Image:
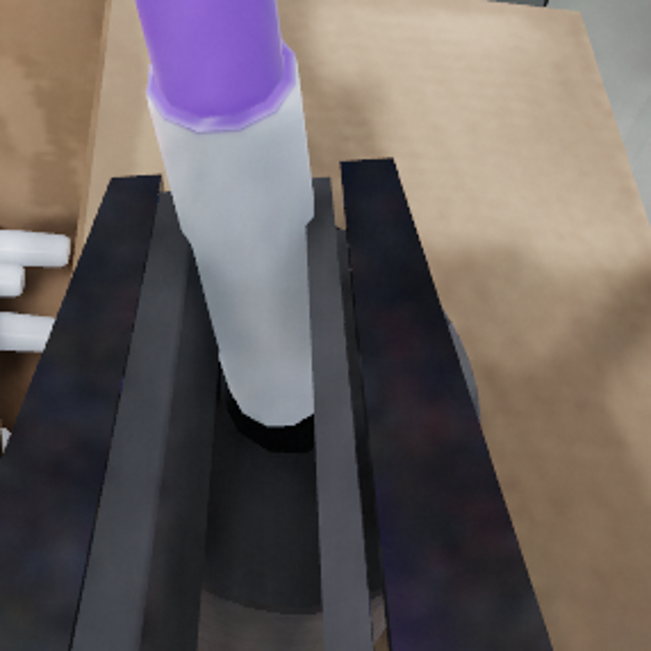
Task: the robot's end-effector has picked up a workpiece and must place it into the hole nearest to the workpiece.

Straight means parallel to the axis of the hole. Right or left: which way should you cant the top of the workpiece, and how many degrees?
Right, 12 degrees
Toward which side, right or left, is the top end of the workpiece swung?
left
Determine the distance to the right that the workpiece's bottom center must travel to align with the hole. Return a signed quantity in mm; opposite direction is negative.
0.4
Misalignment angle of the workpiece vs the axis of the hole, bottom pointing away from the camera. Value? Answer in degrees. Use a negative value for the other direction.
-1
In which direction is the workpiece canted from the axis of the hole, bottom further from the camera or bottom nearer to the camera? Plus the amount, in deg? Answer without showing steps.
nearer, 1°
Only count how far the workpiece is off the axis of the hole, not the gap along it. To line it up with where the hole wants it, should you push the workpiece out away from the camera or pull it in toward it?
Push out
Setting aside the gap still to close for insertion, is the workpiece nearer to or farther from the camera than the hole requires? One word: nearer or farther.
nearer
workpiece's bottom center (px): (281, 386)
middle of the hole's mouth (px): (285, 385)
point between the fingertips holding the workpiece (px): (260, 258)
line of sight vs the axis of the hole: 24°
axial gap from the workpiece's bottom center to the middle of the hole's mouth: 1.1 mm
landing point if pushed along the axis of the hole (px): (279, 391)
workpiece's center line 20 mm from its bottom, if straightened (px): (308, 274)
